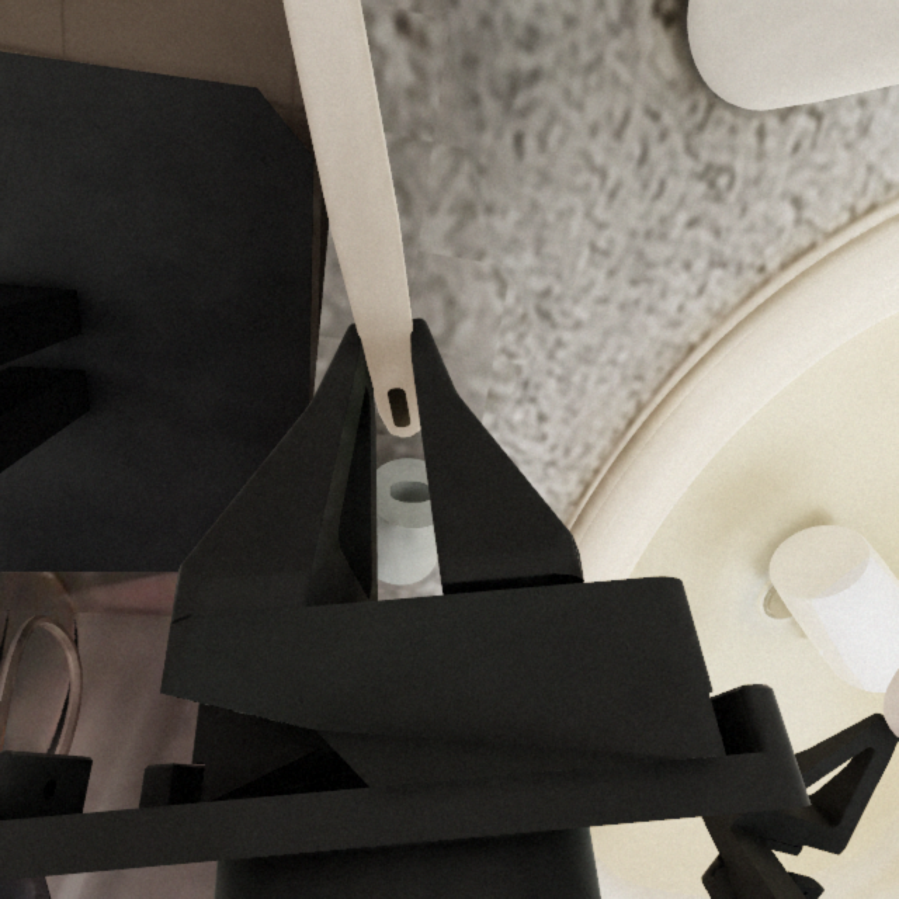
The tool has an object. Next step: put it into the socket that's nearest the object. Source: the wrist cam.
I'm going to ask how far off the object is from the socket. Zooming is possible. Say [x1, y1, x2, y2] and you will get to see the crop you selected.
[300, 320, 540, 560]
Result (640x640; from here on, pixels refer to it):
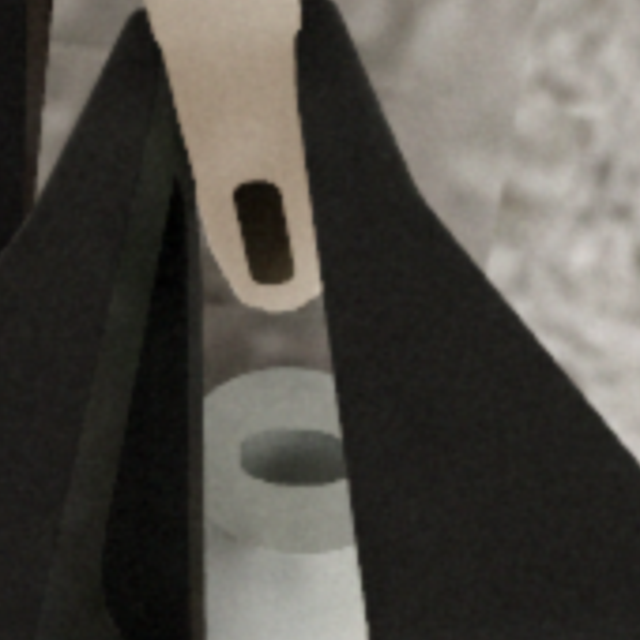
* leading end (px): [281, 299]
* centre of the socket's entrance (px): [296, 456]
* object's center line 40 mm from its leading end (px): [233, 52]
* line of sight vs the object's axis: 33°
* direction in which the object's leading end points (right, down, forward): [0.04, 0.51, 0.86]
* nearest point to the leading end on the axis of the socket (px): [324, 320]
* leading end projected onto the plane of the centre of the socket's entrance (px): [258, 437]
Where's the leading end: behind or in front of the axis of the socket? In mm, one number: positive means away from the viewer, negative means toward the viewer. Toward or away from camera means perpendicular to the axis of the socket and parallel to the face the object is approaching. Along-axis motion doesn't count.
1.8
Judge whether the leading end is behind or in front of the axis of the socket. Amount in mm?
behind, 1.8 mm
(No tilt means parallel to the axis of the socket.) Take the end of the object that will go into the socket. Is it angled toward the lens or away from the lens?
Away from the lens
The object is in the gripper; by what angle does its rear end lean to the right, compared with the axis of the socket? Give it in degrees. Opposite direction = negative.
-11
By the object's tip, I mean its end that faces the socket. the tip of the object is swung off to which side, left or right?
right
